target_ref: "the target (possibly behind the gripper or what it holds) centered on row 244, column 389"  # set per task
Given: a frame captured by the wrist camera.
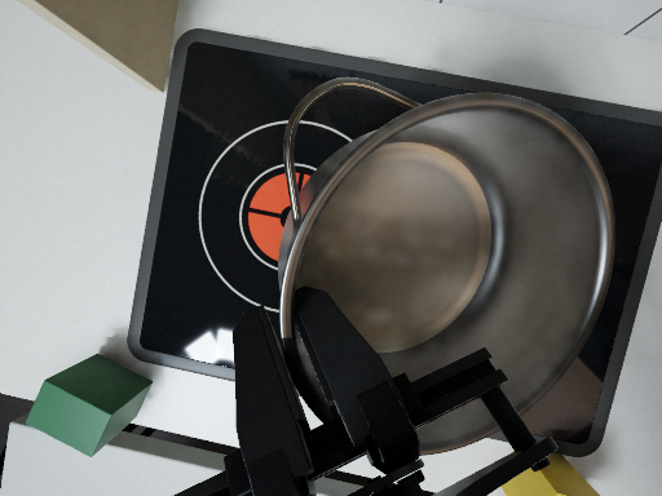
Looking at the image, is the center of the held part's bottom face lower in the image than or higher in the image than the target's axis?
lower
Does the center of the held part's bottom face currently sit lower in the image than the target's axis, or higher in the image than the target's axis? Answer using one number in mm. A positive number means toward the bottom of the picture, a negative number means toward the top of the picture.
2.9
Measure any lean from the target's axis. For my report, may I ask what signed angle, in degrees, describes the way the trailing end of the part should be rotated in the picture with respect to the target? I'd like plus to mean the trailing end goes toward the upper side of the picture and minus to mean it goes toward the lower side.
+12°
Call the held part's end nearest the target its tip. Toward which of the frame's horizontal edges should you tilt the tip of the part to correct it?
Toward the bottom edge
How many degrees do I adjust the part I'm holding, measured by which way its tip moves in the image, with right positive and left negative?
19°
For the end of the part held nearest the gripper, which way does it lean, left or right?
right
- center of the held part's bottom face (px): (396, 254)
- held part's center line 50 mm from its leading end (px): (466, 296)
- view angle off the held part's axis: 31°
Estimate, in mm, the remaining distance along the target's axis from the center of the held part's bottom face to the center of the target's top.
Hard to tell from nearly end-on: about 17 to 38 mm. A look from the side would settle it.
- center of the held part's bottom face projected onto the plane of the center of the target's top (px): (388, 249)
